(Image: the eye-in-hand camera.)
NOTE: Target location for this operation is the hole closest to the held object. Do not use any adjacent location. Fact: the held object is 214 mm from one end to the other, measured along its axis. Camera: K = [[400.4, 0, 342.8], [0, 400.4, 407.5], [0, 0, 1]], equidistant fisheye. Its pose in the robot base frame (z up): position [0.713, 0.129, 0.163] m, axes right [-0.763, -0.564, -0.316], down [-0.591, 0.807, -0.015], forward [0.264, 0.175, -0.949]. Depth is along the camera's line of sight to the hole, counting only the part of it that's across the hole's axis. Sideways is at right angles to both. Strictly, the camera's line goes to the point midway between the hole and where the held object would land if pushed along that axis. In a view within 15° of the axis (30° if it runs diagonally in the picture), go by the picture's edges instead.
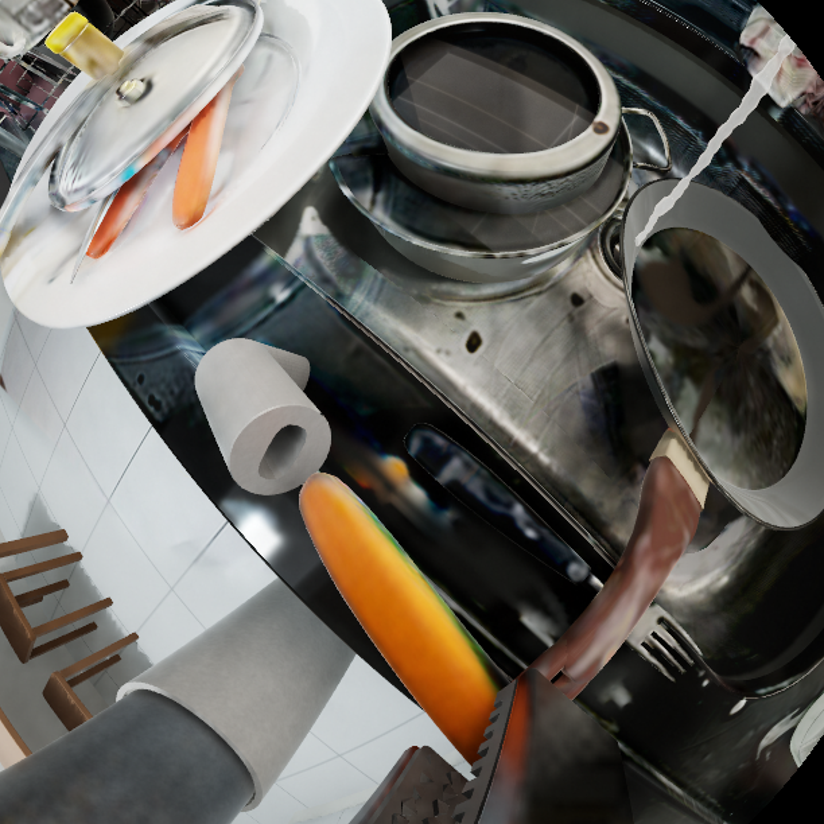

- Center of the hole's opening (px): (282,453)
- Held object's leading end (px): (311,485)
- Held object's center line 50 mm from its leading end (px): (424,643)
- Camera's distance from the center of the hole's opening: 10.8 cm
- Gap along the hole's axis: 10.2 mm
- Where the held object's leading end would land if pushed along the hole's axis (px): (296,461)
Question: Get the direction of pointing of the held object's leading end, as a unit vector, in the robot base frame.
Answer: [0.84, 0.00, -0.54]
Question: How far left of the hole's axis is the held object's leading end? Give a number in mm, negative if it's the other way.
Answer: -1.9
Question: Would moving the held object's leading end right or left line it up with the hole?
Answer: Left
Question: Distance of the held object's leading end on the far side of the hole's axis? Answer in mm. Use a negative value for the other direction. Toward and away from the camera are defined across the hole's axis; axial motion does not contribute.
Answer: +5.6
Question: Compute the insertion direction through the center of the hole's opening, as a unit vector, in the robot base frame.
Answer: [0.85, 0.00, -0.53]
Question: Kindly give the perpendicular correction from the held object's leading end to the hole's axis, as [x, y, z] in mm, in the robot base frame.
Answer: [3.1, -1.2, 4.9]
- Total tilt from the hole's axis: 1 deg
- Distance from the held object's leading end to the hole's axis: 5.9 mm
